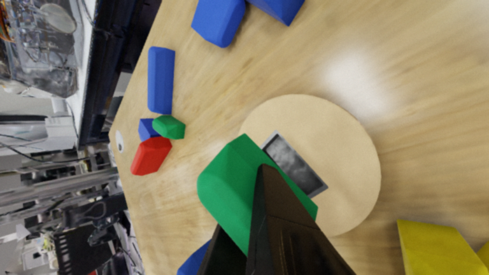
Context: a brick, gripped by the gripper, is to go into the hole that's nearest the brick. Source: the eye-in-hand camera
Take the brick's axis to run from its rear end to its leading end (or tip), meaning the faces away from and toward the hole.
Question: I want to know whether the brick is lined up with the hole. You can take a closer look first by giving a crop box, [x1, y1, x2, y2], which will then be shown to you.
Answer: [190, 35, 430, 275]
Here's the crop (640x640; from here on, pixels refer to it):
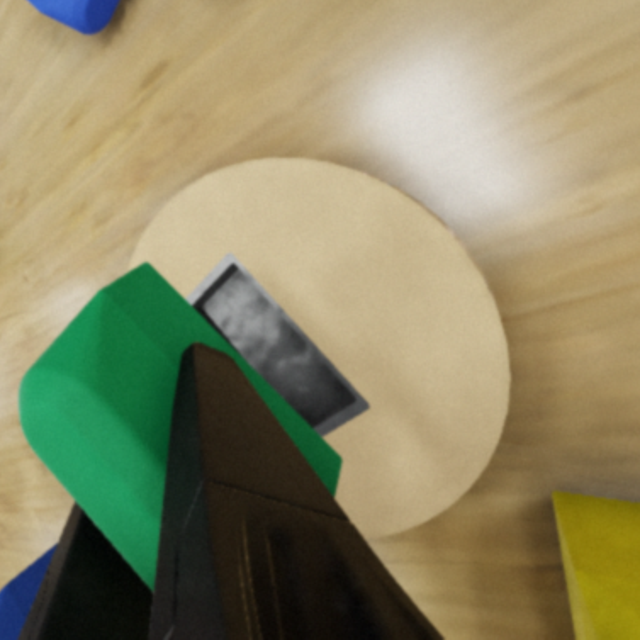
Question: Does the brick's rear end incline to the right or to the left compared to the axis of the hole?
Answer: Right
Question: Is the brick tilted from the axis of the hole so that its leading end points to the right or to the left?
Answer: Left
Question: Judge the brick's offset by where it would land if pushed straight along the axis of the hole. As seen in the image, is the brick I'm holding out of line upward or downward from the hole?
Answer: upward
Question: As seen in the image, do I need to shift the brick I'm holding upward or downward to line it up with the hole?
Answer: downward
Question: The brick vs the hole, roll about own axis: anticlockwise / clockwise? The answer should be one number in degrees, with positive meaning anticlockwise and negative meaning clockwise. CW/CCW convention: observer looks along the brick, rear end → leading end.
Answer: -2
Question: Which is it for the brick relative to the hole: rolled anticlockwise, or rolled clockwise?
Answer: Clockwise
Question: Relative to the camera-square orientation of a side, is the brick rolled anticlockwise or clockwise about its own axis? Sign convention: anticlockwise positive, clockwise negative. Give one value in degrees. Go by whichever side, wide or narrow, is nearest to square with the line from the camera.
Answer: -11
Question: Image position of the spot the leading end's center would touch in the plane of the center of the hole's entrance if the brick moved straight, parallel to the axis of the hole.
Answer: (285, 330)
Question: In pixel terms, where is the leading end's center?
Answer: (201, 385)
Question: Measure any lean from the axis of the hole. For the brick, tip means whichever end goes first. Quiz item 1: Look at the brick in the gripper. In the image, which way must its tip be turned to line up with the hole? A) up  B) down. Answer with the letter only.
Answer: B
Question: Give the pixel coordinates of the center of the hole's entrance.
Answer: (260, 351)
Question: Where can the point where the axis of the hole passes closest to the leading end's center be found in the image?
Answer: (171, 412)
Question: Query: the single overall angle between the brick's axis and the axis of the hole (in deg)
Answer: 14
